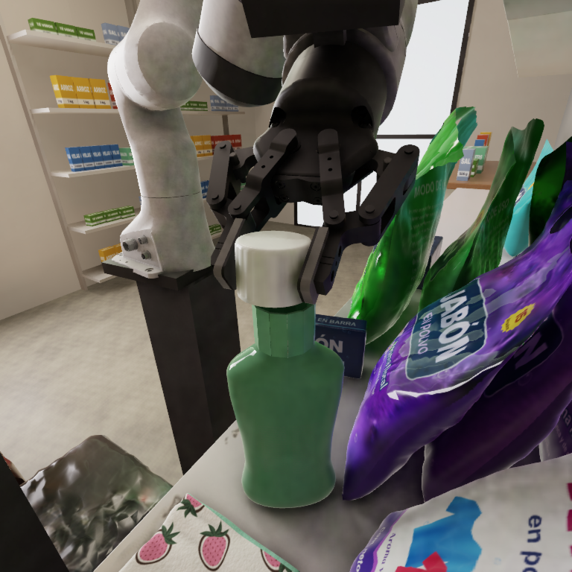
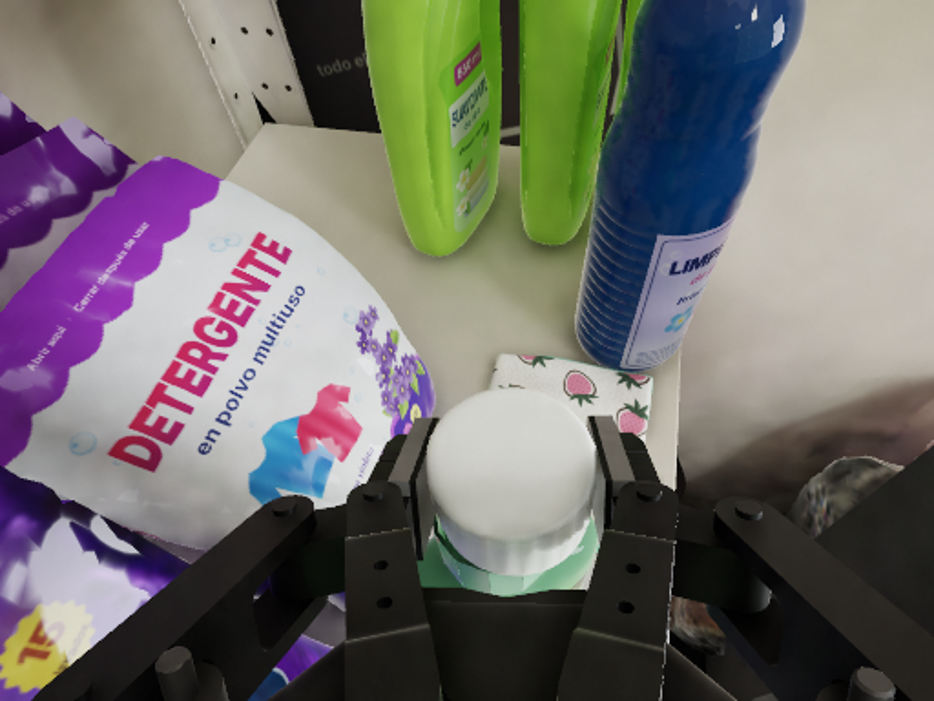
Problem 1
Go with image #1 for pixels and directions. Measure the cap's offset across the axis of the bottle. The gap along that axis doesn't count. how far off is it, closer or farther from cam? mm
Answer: farther, 2.2 mm
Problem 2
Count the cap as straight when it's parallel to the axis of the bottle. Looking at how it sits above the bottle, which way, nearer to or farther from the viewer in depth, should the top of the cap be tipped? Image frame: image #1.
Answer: Toward the viewer
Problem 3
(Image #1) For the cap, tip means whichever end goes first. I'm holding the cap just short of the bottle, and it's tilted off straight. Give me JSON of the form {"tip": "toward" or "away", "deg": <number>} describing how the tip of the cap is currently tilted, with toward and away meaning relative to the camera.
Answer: {"tip": "toward", "deg": 2}
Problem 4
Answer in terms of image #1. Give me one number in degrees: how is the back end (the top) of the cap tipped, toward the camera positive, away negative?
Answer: -2°
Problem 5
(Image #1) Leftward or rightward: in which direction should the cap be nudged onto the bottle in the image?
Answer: Rightward
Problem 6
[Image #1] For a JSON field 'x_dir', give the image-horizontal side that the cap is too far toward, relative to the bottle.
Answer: left
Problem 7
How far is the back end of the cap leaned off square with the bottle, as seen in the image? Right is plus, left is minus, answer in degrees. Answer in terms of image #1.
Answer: 2°
